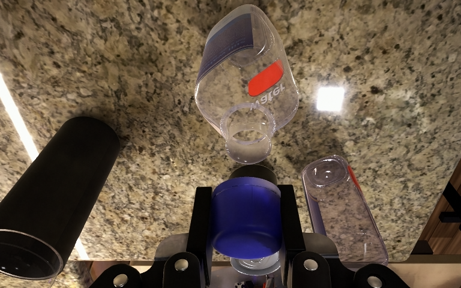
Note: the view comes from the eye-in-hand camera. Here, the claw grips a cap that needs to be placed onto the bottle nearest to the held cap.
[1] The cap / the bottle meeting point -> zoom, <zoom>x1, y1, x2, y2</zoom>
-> <zoom>150, 90, 340, 280</zoom>
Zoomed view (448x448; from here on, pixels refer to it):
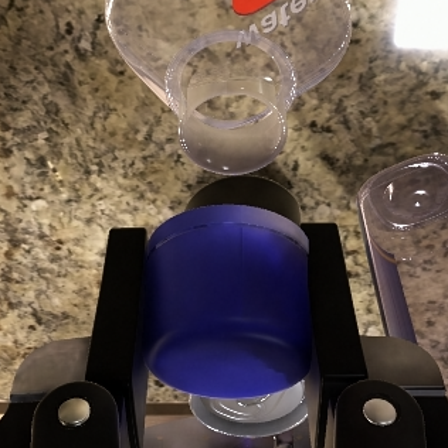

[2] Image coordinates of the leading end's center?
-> x=228, y=251

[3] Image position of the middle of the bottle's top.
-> x=232, y=133

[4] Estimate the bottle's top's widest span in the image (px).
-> 111 px

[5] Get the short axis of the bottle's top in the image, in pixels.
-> 87 px

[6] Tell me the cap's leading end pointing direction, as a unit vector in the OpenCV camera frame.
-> [0.03, -0.75, 0.67]

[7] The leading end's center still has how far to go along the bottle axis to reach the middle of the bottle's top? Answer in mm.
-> 38 mm

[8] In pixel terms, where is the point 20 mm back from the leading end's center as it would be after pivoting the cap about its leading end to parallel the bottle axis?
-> x=231, y=337

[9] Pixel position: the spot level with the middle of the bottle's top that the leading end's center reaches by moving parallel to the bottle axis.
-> x=224, y=131

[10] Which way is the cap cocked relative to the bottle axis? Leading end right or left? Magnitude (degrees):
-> Right, 1.3°

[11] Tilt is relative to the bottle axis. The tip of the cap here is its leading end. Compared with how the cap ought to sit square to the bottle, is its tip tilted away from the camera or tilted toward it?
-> Toward it

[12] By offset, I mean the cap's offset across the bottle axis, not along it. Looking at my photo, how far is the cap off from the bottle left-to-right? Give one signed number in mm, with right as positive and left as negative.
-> -2 mm

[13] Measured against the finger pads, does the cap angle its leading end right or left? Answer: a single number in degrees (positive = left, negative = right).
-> -0.6
